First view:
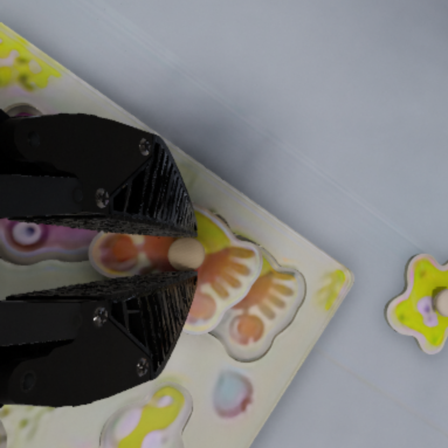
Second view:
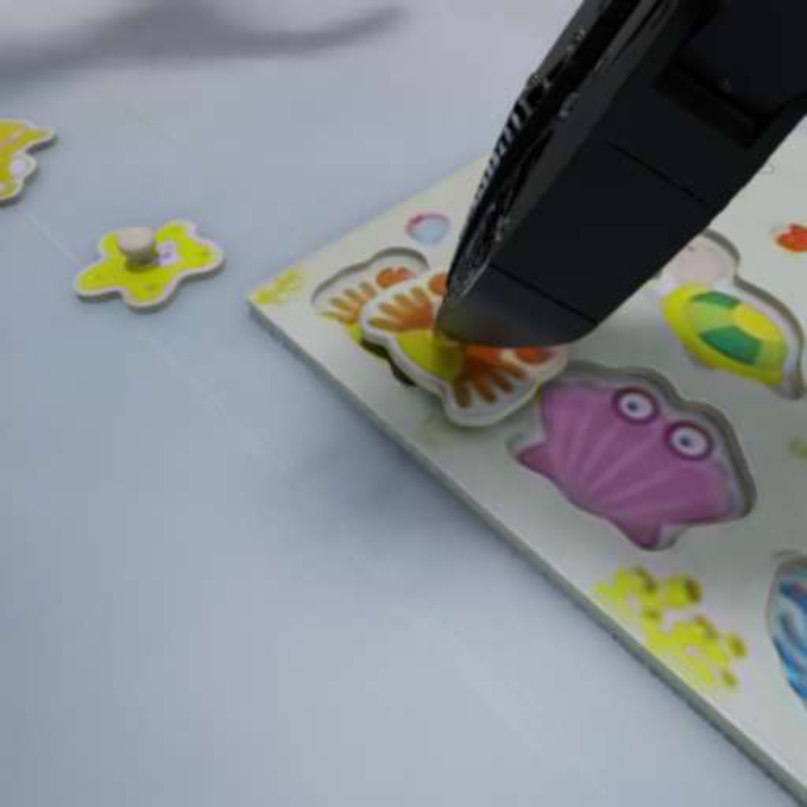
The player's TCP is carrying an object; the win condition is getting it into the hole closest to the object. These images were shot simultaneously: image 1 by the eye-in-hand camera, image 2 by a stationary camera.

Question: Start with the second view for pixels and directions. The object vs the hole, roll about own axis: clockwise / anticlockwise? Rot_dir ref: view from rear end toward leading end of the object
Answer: Clockwise
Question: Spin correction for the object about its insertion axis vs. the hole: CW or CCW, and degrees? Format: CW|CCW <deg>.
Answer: CCW 2
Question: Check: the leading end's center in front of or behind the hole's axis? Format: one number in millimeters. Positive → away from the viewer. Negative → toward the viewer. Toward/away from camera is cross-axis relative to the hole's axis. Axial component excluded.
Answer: -16.7
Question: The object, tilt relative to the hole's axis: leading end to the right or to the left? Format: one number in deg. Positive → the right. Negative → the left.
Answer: 0
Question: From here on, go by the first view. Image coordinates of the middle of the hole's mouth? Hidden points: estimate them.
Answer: (228, 288)
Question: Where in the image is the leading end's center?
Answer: (179, 256)
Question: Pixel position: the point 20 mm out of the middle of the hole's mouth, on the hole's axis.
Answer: (234, 292)
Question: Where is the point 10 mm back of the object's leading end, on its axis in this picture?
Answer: (180, 257)
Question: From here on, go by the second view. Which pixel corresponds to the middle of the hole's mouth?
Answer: (408, 308)
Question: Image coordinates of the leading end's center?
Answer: (460, 340)
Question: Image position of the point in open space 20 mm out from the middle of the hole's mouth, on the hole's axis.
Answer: (406, 259)
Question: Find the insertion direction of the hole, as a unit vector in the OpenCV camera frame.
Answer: [0.03, 0.62, 0.78]
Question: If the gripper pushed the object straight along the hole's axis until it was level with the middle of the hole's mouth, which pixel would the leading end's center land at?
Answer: (459, 346)
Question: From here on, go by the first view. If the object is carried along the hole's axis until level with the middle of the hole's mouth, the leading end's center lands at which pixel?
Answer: (179, 256)
